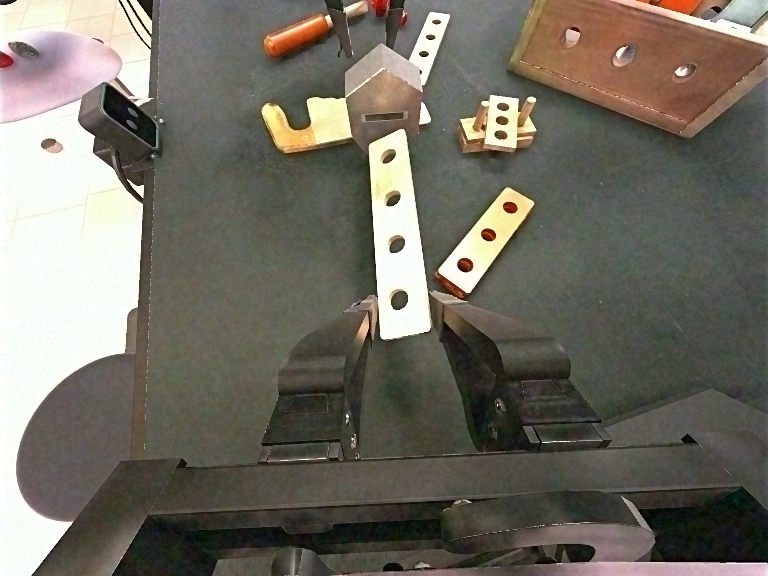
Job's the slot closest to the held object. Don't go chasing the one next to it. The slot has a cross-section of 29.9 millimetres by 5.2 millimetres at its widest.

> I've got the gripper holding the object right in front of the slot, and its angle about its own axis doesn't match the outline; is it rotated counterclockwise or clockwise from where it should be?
It's rotated 23° counterclockwise from where it should be.

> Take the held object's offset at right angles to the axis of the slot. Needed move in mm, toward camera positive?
3.1 mm

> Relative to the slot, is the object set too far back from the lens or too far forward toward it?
Too far back from the lens, 3.1 mm.

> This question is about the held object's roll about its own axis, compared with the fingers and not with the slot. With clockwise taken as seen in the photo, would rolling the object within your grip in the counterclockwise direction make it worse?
Yes

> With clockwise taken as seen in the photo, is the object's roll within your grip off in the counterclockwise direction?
Yes
